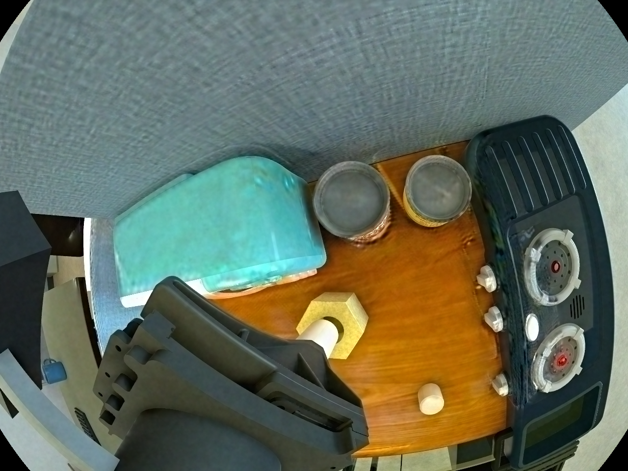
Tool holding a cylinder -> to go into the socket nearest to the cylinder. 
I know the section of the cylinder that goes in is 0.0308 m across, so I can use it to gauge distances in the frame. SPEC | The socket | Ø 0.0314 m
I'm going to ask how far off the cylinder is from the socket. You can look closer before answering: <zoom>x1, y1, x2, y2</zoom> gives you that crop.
<zoom>280, 270, 380, 370</zoom>
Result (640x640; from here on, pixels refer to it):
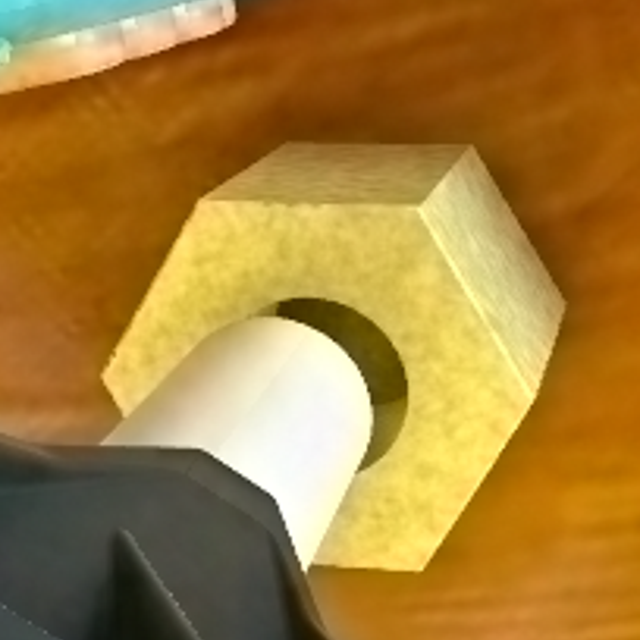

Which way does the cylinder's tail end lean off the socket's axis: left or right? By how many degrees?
2° right

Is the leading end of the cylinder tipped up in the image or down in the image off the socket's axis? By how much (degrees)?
0°

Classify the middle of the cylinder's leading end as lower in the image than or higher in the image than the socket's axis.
higher

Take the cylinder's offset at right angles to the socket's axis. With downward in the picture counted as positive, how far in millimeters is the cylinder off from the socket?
-1.3 mm

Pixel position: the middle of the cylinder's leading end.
(272,411)

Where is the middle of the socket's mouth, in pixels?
(309,391)

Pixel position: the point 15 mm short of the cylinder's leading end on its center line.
(247,445)

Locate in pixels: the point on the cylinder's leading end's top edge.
(273,315)

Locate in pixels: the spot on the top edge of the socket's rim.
(310,296)

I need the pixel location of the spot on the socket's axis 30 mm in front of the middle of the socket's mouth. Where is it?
(258,456)

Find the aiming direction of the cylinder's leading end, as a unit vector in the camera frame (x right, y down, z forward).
[0.27, 0.04, 0.96]

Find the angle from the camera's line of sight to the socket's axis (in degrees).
23

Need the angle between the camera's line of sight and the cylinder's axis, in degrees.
24

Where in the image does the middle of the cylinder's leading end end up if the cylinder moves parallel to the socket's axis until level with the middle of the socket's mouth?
(296,382)

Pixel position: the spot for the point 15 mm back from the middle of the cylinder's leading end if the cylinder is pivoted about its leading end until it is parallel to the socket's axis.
(244,444)

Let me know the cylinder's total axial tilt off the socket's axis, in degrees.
2
